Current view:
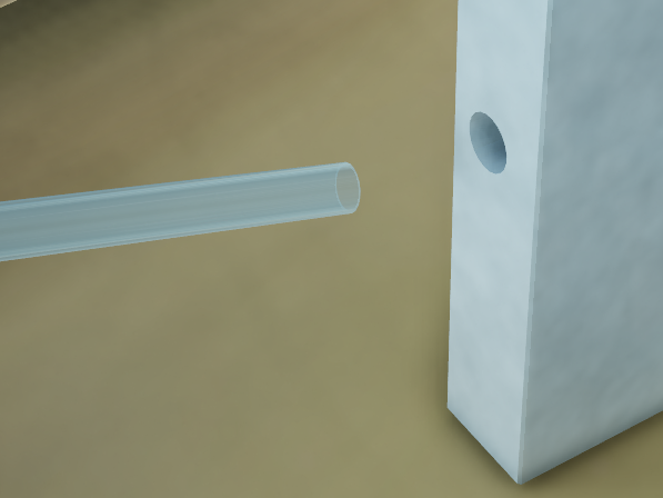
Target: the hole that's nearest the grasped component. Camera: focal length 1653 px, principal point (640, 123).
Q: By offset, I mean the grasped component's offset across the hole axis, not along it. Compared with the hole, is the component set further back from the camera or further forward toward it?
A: Further back

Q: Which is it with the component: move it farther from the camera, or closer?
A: Move it closer to the camera, 2 mm.

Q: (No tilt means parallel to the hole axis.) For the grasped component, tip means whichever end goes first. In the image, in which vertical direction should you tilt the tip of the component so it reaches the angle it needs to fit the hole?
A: Up

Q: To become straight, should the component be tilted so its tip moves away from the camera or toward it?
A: It should be tilted so its tip moves toward the camera.

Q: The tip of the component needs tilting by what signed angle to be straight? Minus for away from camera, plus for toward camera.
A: +6°

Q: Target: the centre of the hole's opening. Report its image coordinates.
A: (487, 142)

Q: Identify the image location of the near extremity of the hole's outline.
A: (502, 137)

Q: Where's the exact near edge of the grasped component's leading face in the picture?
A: (359, 183)

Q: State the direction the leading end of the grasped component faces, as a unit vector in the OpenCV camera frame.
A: [0.78, -0.09, 0.62]

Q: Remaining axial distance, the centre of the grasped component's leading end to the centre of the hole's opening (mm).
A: 19 mm

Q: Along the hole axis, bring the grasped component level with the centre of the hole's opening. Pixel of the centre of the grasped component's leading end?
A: (478, 138)
